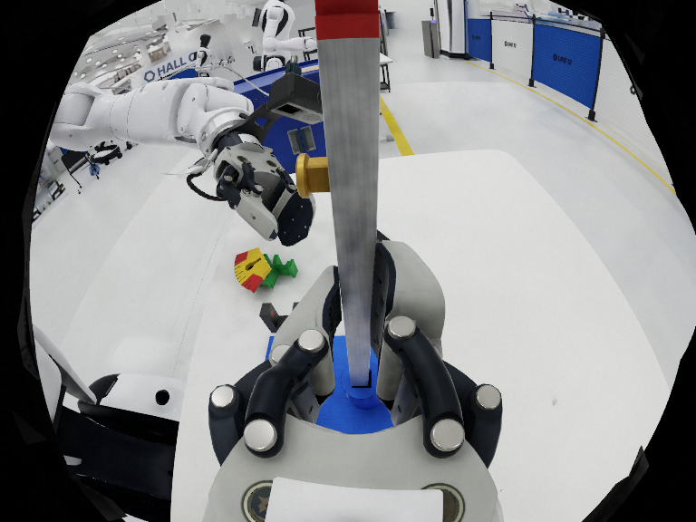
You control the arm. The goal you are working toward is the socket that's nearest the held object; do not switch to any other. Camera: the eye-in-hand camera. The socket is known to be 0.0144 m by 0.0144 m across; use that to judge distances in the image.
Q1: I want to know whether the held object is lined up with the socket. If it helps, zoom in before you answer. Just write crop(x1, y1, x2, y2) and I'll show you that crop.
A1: crop(280, 330, 380, 430)
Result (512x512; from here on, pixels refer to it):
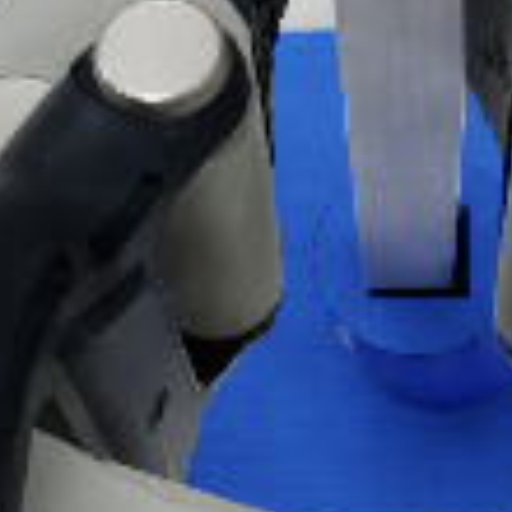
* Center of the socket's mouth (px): [420, 252]
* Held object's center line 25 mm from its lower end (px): [406, 197]
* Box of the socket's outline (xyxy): [372, 209, 467, 295]
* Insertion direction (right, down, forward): [0.15, 0.68, 0.72]
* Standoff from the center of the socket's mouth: 2.3 mm
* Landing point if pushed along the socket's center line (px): [409, 253]
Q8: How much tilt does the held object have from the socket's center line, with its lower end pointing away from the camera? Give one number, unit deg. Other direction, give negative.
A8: 4
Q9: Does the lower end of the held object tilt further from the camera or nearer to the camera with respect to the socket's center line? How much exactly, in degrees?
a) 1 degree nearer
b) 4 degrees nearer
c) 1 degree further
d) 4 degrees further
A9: d
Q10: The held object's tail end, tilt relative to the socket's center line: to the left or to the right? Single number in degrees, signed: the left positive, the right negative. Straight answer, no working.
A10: -5
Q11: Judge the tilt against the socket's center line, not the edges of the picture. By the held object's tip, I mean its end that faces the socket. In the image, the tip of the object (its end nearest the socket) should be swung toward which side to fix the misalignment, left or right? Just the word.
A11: right
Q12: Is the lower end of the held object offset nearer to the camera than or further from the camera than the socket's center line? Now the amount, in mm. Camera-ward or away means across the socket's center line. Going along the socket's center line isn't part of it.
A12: 0.5 mm further
